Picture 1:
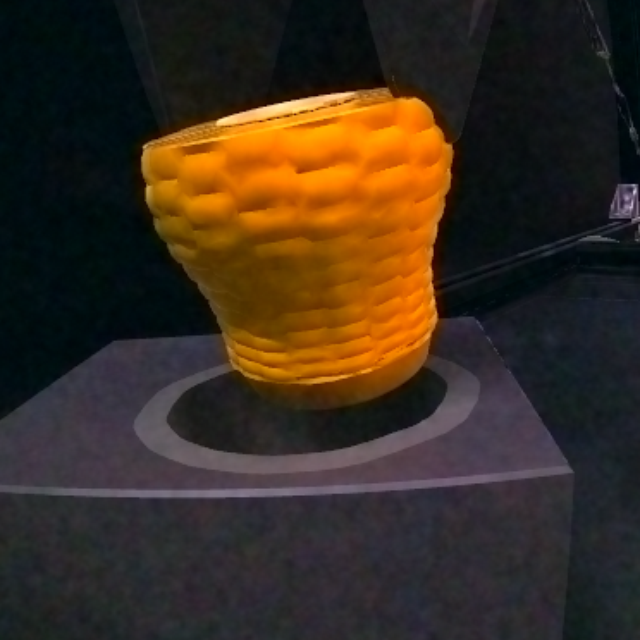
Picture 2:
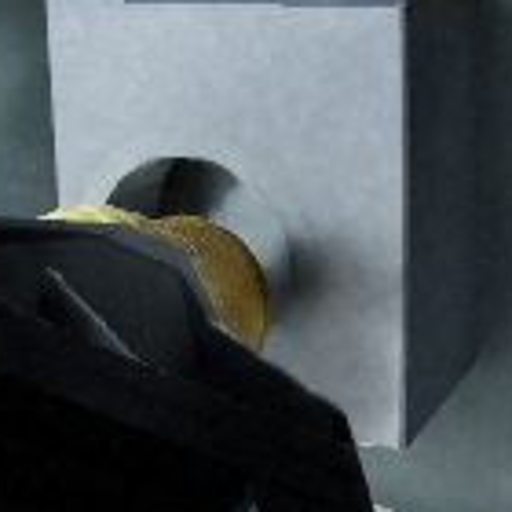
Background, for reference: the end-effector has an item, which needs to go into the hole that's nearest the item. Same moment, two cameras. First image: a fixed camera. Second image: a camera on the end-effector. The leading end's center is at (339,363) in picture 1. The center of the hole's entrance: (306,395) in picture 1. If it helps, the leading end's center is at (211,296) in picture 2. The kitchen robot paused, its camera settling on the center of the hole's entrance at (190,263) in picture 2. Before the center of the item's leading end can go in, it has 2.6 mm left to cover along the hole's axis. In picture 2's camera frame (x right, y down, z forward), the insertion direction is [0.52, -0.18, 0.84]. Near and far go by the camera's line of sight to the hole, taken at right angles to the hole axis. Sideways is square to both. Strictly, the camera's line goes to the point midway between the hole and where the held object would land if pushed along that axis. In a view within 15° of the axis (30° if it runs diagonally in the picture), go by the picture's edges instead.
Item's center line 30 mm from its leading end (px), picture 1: (295,151)
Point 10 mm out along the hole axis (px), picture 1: (298,322)
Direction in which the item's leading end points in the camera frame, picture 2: [0.67, -0.08, 0.74]
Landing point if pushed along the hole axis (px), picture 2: (218,291)
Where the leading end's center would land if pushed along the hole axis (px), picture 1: (341,380)

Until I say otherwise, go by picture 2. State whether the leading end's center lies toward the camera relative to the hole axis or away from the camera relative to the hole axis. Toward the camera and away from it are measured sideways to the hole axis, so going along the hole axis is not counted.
Toward

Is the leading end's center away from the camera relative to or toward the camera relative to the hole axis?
Toward

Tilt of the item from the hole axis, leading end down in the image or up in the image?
Down

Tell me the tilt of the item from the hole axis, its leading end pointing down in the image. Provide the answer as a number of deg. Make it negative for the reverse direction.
11

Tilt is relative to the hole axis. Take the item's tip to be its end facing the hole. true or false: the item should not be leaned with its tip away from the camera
false

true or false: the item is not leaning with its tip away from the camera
true

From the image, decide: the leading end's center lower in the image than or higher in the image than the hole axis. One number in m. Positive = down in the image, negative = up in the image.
0.0067

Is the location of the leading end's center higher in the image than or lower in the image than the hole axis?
Lower
